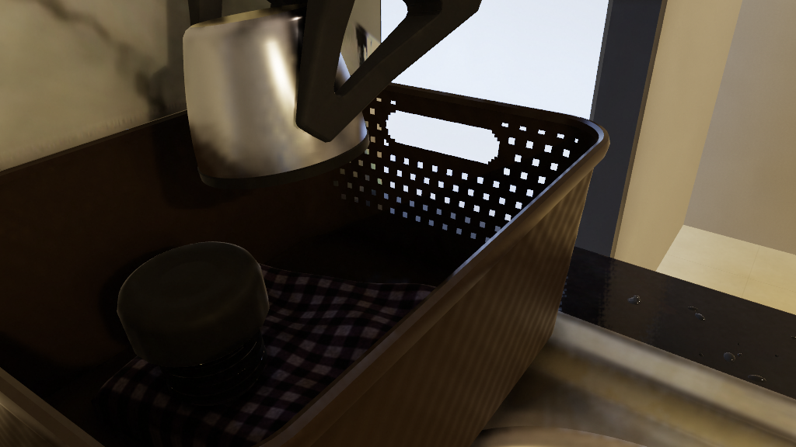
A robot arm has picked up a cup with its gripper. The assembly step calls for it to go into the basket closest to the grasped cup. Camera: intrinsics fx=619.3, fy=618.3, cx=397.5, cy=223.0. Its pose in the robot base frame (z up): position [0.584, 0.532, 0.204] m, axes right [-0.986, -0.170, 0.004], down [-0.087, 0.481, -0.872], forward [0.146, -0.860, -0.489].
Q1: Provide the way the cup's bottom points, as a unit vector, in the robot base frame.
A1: [-0.17, 0.05, -0.98]

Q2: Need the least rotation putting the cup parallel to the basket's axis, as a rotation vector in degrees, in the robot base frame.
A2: [-3, -10, 0]

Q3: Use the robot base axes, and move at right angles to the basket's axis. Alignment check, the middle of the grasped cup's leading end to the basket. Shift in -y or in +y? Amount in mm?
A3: +y, 2.9 mm

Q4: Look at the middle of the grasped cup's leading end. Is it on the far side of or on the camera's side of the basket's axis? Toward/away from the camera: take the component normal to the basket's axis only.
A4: far side

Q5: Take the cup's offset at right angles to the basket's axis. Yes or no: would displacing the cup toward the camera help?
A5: Yes

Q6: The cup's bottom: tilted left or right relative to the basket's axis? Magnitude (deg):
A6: right, 8.0°

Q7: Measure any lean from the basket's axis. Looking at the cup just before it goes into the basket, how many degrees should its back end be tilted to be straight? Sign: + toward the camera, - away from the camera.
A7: +6.3°

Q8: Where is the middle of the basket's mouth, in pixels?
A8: (285, 174)

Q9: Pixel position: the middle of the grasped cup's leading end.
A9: (286, 157)

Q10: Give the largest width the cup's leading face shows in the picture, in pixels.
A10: 173 px

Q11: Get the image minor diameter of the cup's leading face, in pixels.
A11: 49 px

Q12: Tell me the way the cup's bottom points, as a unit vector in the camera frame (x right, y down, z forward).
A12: [0.15, 0.90, 0.41]

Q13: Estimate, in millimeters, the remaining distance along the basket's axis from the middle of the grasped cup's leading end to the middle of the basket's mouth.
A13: 6.0 mm

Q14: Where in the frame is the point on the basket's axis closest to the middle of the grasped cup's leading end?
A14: (284, 160)

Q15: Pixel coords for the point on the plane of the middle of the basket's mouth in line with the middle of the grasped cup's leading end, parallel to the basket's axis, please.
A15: (287, 171)

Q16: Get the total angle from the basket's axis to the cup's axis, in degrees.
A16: 10.2°
